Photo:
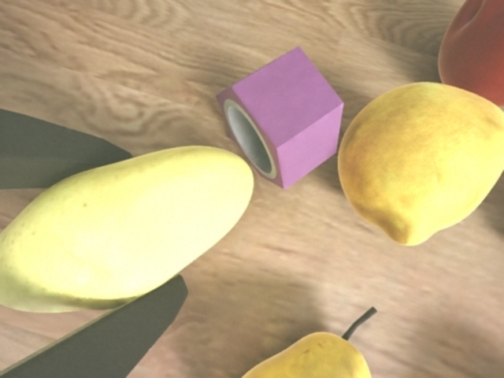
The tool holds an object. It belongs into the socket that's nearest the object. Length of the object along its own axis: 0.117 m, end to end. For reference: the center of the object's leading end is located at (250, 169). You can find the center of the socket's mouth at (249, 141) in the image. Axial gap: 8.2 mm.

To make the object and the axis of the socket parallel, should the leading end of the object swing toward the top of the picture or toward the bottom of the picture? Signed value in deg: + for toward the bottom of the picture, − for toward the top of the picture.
-9
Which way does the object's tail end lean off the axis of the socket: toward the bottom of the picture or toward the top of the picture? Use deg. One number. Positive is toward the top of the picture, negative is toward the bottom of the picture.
9
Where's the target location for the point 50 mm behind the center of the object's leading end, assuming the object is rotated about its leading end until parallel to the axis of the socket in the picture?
(156, 234)
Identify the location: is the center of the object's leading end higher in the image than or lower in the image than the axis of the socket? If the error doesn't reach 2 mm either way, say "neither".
lower
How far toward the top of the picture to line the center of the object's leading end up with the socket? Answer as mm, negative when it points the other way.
11
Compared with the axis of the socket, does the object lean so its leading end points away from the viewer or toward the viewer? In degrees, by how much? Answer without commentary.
toward, 8°
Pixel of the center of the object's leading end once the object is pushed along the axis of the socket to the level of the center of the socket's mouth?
(264, 160)
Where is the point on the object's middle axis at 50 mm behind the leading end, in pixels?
(151, 215)
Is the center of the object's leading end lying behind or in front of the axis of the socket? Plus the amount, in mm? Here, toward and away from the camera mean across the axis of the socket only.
in front, 6 mm
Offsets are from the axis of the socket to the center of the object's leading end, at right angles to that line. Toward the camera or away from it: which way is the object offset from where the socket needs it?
Toward
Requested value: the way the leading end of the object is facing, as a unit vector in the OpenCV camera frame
[0.90, -0.42, 0.04]
